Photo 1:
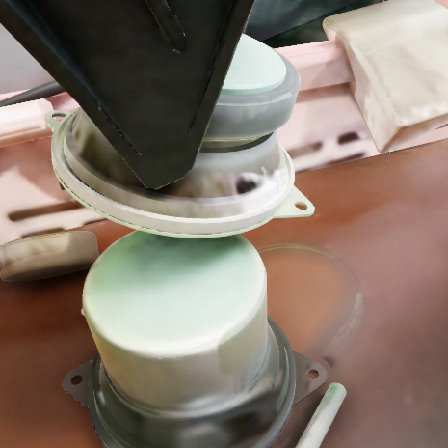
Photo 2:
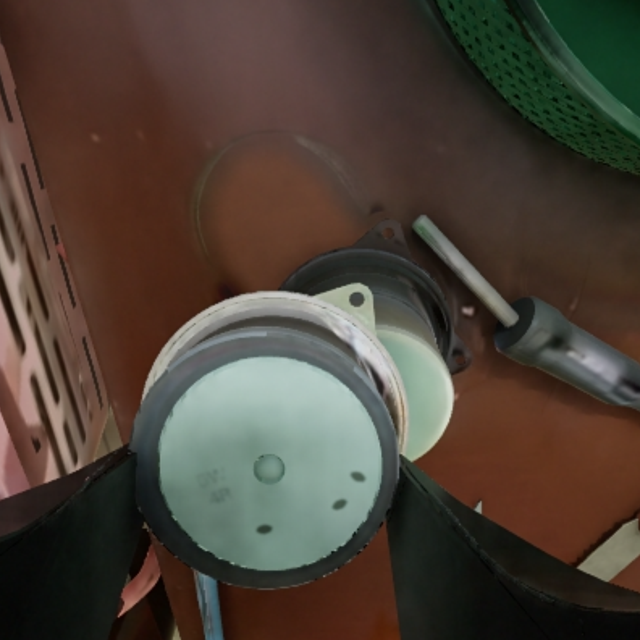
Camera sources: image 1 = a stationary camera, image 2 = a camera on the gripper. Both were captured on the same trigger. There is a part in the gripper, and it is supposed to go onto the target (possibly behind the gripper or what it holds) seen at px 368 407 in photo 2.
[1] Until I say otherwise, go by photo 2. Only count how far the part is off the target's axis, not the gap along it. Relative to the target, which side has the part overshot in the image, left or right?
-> Left
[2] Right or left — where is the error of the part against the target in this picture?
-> Left
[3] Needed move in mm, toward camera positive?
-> -8 mm
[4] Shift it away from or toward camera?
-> Away
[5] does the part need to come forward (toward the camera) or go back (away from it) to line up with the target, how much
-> back, 8 mm
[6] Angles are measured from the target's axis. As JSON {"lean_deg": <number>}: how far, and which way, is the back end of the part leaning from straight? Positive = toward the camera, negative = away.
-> {"lean_deg": 14}
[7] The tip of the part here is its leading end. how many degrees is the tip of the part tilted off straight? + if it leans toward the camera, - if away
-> -14°
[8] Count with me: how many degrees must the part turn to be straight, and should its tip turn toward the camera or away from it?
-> 14 degrees, toward the camera.
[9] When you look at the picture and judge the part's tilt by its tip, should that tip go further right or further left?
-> The tip should go further right.
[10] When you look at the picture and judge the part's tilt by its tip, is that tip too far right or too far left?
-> The tip is too far left.
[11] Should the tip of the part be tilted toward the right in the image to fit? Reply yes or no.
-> yes
